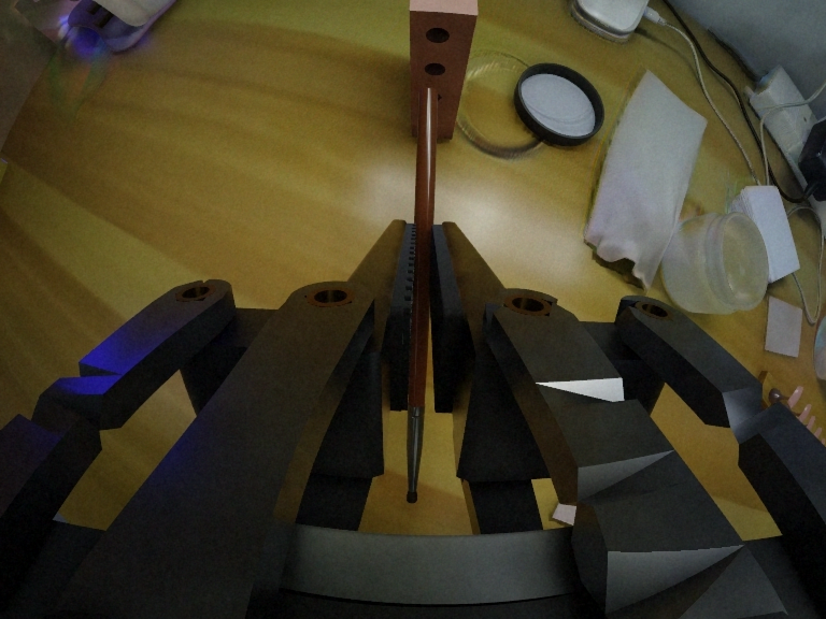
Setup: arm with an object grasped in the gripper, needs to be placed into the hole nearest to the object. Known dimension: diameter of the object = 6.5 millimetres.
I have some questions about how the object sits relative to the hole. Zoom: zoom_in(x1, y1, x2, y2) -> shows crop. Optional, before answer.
zoom_in(340, 10, 490, 160)
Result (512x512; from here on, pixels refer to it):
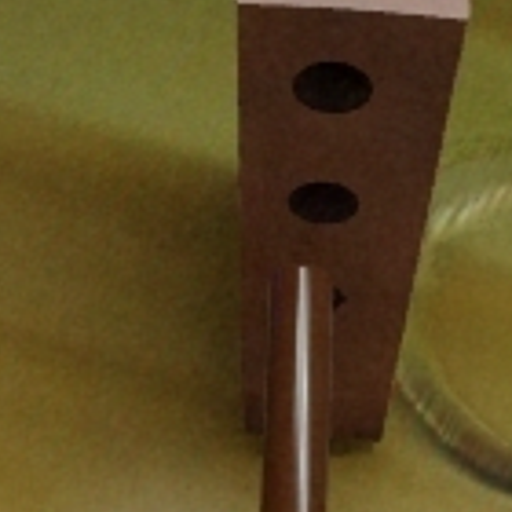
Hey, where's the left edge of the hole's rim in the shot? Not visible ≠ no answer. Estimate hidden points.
[287, 201]
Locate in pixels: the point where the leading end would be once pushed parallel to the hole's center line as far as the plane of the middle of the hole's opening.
[306, 188]
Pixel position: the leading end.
[301, 274]
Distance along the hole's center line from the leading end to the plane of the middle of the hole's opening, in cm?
1.24 cm
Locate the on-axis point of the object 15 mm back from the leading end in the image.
[297, 403]
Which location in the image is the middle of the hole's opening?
[323, 203]
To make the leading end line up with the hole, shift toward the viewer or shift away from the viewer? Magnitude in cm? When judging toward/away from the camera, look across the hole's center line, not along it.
0.26 cm away
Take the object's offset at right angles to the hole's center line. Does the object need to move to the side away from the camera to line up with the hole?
Yes
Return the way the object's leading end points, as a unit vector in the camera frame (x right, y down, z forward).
[0.04, -0.99, -0.11]
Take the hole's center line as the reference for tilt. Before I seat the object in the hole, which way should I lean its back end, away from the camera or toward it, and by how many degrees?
Toward the camera, by 8 degrees.
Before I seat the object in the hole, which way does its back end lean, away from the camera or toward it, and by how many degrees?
Away from the camera, by 8 degrees.
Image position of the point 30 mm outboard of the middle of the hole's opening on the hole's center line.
[313, 430]
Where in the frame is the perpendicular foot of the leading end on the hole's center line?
[319, 290]
